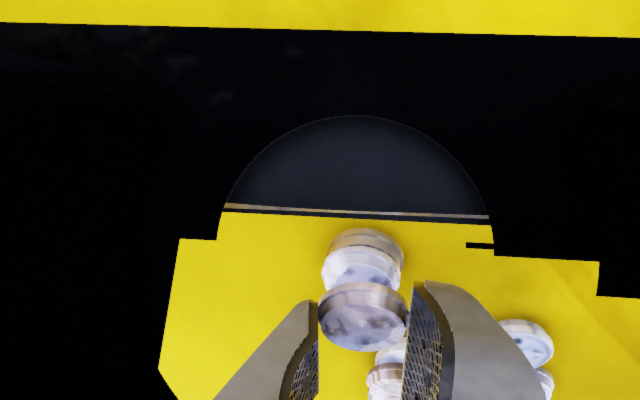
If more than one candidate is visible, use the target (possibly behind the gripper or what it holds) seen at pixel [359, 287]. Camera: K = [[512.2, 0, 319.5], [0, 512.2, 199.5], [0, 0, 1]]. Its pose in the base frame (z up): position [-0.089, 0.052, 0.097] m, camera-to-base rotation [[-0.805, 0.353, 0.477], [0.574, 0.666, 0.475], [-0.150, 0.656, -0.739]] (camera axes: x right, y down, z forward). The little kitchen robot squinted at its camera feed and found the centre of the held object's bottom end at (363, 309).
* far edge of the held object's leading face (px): (360, 334)
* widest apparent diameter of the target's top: 72 px
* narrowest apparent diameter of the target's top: 45 px
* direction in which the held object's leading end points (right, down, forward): [0.10, -0.67, 0.73]
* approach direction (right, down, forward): [0.15, -0.66, 0.74]
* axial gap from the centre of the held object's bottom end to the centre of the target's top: 18 mm
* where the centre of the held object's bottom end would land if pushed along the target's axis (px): (368, 262)
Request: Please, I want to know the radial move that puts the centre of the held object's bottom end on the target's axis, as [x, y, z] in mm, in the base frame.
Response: [8.8, 8.6, 0.0]
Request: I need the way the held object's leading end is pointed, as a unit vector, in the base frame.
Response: [0.04, -0.04, -1.00]
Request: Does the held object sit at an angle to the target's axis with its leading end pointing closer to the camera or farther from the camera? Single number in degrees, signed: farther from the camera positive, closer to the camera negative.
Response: -1
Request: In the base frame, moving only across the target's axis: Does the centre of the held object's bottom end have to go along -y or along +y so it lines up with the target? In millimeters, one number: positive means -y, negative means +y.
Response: -9
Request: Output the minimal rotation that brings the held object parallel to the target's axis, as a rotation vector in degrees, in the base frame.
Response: [3, 2, 0]
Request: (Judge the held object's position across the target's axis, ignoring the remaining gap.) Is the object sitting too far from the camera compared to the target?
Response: No
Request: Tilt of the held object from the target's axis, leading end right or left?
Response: left
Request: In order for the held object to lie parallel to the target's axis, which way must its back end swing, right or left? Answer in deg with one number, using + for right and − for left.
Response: -3
